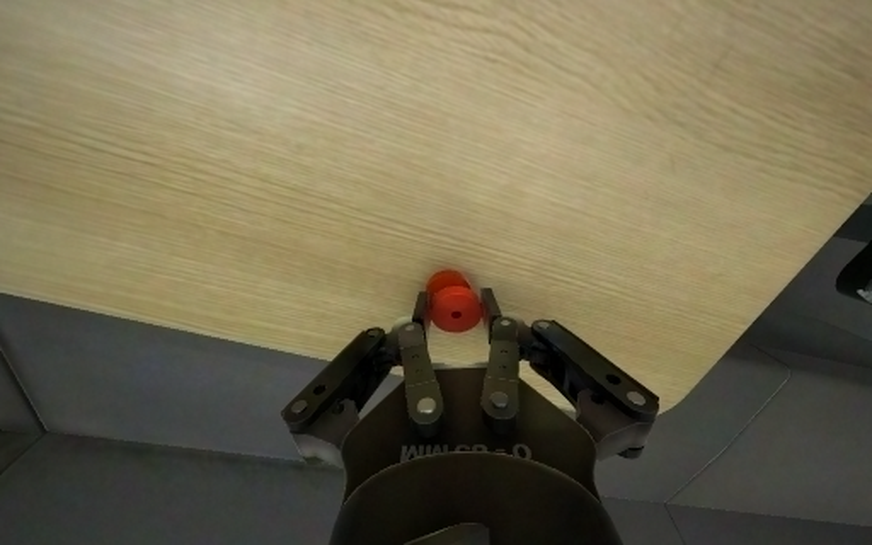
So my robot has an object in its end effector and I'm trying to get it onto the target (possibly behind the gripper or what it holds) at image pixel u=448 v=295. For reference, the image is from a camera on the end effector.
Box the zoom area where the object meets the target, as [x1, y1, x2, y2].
[370, 200, 550, 380]
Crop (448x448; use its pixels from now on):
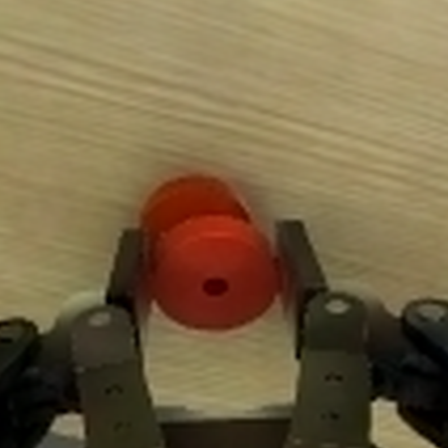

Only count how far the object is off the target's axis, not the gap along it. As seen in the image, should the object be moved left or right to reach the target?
Left

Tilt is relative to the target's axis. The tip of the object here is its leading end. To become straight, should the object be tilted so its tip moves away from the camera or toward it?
It should be tilted so its tip moves away from the camera.

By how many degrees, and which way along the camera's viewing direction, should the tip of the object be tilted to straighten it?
9° away from the camera

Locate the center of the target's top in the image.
(196, 239)

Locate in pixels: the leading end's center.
(213, 264)

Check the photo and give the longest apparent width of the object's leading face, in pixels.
125

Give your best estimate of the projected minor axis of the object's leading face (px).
95

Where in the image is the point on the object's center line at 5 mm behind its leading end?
(214, 275)

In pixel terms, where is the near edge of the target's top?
(186, 187)

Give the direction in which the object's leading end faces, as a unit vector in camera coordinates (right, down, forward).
[0.00, -0.54, 0.84]

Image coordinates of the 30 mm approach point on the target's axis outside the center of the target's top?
(205, 292)

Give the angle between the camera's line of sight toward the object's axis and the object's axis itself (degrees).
40

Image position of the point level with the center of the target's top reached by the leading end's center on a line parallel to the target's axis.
(208, 238)

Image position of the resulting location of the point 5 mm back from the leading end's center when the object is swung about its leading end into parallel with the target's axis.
(214, 273)
